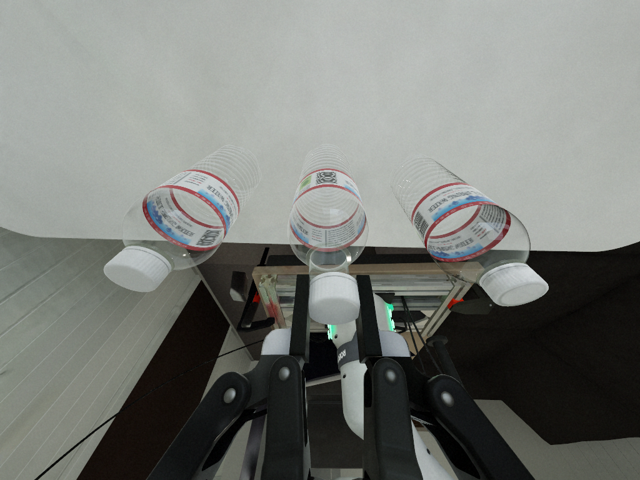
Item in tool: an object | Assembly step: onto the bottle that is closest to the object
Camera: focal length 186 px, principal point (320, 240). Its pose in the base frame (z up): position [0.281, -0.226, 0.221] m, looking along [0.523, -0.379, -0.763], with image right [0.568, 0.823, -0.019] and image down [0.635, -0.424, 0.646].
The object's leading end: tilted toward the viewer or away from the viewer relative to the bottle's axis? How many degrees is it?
1° away
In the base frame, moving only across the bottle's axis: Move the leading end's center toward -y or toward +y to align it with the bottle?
-y
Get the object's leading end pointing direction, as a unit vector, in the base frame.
[0.02, -0.01, -1.00]
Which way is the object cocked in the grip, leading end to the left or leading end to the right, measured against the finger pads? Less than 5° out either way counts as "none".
none
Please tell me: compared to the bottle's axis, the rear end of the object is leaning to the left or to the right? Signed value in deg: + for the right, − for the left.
0
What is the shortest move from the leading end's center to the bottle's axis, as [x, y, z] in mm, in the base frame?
[-1.2, -2.2, 0.0]
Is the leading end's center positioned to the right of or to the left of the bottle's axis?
Right
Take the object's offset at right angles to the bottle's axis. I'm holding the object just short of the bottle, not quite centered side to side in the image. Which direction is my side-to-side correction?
Leftward.
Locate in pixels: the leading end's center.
(333, 288)
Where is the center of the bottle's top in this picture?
(328, 260)
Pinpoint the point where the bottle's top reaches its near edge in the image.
(327, 243)
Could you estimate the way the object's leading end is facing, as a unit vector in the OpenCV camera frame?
[0.02, -0.63, 0.78]
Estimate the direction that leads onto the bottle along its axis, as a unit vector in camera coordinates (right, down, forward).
[0.02, -0.65, 0.76]
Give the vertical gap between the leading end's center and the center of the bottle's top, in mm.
22
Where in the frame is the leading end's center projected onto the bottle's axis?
(329, 288)
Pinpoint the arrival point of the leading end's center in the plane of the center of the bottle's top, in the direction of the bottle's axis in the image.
(332, 260)
